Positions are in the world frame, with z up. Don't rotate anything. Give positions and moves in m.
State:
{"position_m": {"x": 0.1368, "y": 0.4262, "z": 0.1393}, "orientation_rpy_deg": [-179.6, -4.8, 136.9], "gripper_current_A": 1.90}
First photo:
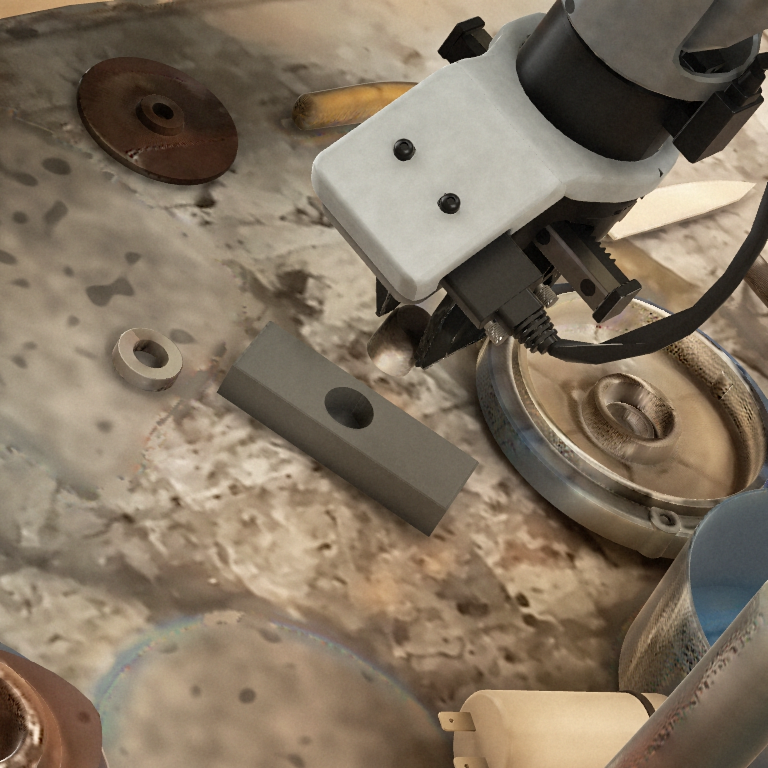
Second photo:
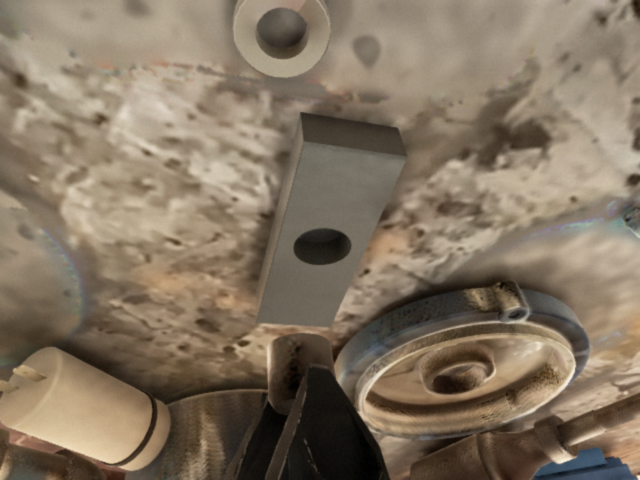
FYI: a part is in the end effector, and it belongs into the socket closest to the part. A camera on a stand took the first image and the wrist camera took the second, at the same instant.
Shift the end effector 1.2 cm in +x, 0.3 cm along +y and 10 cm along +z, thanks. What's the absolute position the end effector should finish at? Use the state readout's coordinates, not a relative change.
{"x": 0.1488, "y": 0.4292, "z": 0.2393}
